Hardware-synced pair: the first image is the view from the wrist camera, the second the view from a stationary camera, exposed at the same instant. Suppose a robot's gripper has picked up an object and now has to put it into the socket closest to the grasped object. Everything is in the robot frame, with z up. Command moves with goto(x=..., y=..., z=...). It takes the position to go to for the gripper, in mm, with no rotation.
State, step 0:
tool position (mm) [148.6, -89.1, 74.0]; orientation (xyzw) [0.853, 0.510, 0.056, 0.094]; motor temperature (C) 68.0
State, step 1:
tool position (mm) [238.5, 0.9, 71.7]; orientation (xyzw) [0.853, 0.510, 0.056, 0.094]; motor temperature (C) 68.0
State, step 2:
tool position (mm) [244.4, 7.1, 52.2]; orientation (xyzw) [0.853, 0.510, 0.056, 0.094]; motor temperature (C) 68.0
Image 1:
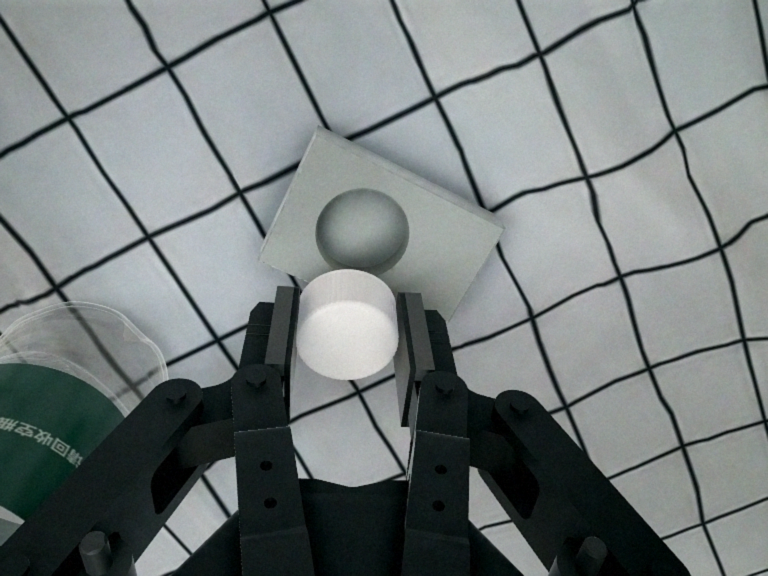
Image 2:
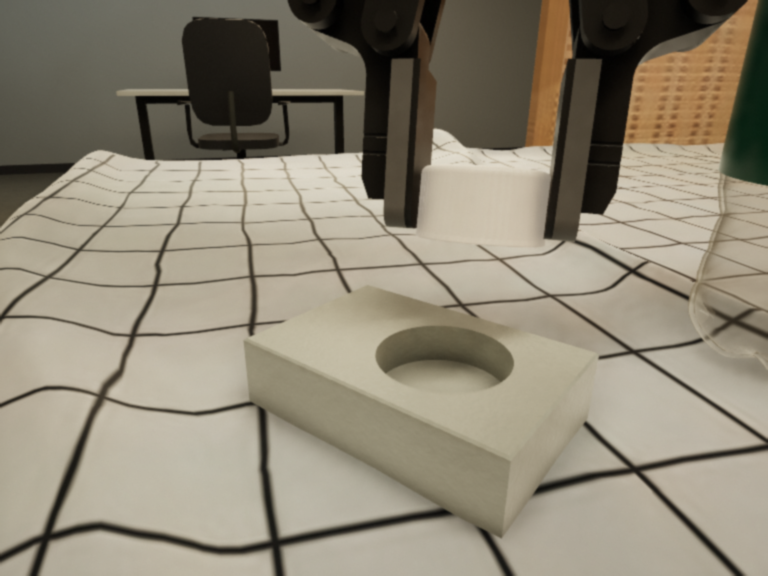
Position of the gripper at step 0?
[148.6, -89.1, 74.0]
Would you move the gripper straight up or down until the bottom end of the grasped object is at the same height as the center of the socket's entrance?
goto(x=244.4, y=7.1, z=28.6)
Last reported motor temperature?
68.0 C
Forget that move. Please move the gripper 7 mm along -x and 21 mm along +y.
goto(x=237.4, y=28.1, z=52.2)
